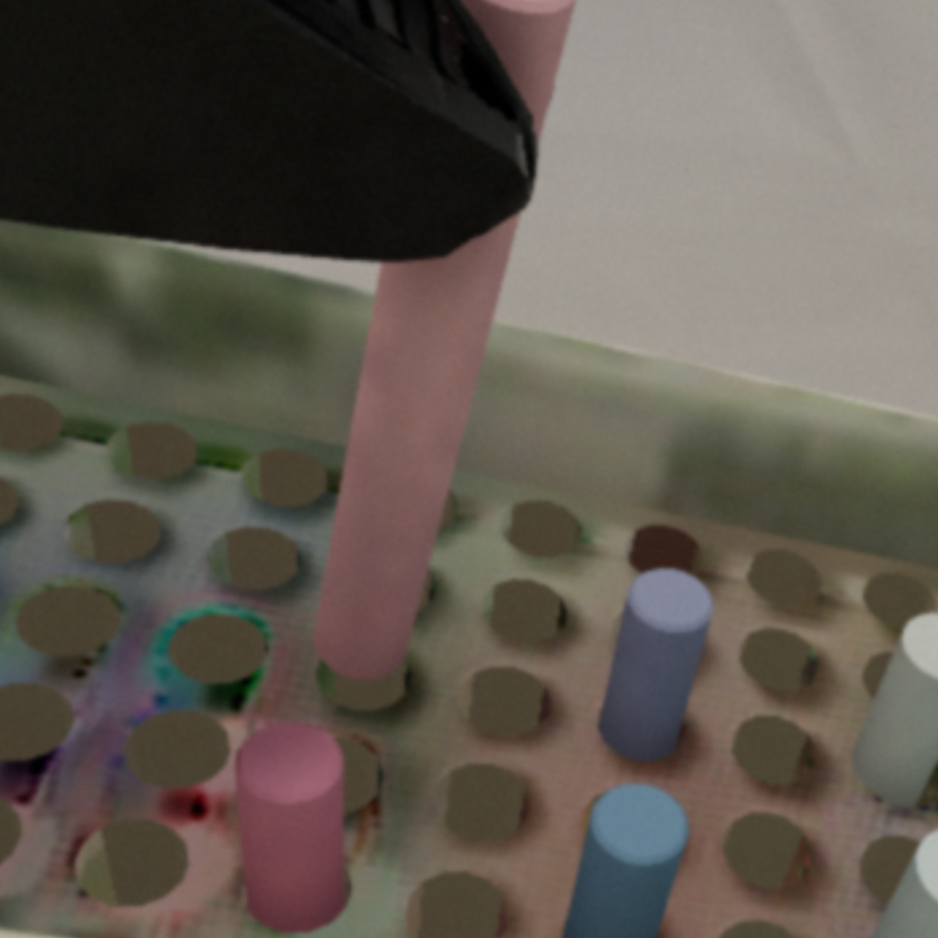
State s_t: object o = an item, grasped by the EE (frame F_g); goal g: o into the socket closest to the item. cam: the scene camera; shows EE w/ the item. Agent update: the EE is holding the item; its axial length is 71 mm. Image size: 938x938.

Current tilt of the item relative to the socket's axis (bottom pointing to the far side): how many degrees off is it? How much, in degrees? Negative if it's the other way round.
8

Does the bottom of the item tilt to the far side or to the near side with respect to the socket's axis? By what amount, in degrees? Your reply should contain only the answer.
far side, 8 degrees

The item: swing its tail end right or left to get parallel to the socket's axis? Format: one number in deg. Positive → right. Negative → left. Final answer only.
-6

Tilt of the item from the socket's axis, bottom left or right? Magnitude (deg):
left, 6 degrees

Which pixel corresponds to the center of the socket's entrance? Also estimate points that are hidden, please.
(363, 675)

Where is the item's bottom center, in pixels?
(360, 641)

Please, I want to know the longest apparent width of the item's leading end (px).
95 px

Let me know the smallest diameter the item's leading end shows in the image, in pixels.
75 px

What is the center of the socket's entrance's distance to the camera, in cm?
14.8 cm

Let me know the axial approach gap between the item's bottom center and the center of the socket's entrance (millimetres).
5 mm

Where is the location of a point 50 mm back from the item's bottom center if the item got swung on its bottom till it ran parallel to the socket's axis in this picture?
(368, 159)

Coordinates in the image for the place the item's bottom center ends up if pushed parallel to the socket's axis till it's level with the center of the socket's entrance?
(360, 673)
